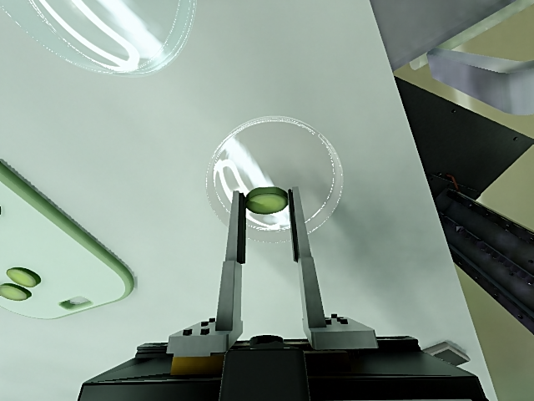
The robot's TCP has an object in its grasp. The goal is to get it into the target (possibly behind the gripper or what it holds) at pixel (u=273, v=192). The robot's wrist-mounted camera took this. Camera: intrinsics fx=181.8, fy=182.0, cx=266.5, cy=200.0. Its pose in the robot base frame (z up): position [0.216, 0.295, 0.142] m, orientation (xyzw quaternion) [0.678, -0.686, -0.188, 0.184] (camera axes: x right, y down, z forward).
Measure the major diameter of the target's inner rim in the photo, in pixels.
133

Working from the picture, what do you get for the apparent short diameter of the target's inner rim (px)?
119

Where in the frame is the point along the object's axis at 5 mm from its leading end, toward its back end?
(267, 204)

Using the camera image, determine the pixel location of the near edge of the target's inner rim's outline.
(272, 121)

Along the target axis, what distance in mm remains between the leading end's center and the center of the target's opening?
8 mm

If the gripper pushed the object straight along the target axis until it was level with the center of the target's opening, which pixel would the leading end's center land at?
(266, 193)

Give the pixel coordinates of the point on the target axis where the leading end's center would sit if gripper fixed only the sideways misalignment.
(274, 197)

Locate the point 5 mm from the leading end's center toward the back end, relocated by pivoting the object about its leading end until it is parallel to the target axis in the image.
(266, 202)

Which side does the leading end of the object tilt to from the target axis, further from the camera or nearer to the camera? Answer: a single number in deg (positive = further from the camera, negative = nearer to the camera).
-28

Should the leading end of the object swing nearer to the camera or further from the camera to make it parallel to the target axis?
Further

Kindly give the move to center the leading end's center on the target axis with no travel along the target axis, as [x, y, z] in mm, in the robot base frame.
[0.9, -5.5, 0.0]

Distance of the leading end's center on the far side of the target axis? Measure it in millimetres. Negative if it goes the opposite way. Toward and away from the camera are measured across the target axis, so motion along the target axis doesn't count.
1

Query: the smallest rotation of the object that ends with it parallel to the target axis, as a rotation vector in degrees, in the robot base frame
[-2, 28, 0]

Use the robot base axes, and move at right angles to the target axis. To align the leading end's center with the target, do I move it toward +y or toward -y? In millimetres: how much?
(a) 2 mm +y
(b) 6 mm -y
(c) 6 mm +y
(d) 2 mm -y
b
